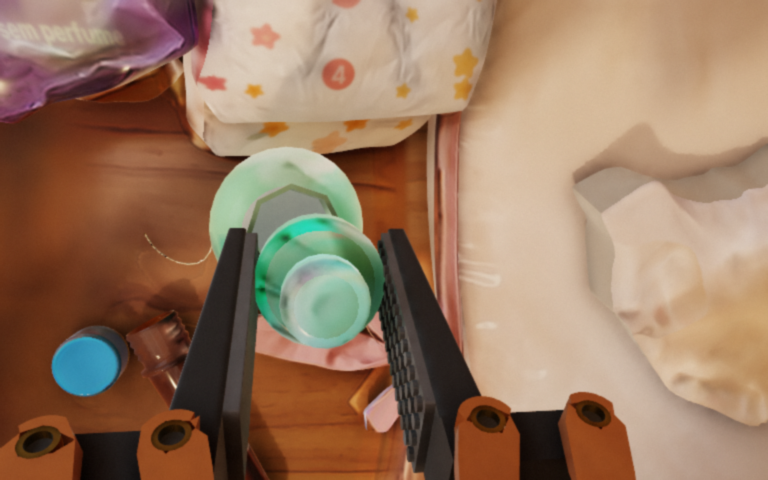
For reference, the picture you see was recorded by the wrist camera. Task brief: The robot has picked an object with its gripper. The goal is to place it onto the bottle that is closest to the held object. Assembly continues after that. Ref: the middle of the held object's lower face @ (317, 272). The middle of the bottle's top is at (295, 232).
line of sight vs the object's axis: 10°
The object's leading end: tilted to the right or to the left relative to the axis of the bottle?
right
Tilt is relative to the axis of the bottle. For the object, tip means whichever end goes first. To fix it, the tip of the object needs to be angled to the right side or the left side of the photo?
It needs to be angled to the left side.
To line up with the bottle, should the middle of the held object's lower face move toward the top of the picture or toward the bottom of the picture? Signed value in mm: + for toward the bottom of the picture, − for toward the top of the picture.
-11
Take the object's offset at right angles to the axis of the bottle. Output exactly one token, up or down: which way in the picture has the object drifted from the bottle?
down
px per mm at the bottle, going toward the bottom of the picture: 3.5
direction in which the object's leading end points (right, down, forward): [-0.16, -0.12, 0.98]
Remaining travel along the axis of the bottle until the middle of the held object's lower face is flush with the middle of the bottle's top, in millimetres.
Can't tell exactly from nearly end-on: about 0 to 10 mm. A look from the side would settle it.
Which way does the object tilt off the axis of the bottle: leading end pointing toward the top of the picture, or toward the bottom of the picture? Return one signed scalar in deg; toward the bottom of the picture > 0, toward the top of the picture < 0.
-3
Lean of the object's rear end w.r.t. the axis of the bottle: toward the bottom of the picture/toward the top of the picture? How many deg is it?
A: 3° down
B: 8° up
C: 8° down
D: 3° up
A
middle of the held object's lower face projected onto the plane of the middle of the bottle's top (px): (315, 270)
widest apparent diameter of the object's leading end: 120 px
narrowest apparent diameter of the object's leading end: 116 px
